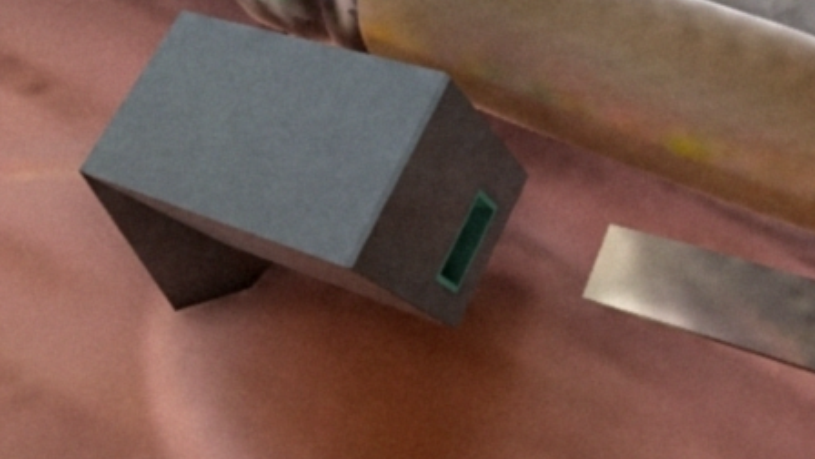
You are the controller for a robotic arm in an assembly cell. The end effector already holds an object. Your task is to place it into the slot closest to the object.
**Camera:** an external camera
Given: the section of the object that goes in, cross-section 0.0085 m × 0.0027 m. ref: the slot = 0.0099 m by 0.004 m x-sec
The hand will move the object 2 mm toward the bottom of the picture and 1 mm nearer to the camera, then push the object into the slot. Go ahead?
No. Turn the object 4° clockwise, as seen from its back end. Then make that move, and guide it straight in.
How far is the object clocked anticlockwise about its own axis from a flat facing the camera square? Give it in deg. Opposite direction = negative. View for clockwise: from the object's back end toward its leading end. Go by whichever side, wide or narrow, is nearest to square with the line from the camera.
-11
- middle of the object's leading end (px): (596, 260)
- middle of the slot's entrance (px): (467, 241)
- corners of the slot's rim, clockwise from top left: (478, 195), (493, 211), (457, 286), (440, 274)
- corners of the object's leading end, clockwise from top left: (609, 223), (611, 226), (584, 298), (581, 296)
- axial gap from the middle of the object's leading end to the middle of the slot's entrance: 16 mm
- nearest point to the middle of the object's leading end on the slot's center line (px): (587, 280)
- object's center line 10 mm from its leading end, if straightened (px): (681, 287)
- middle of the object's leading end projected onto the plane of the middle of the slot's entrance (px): (477, 223)
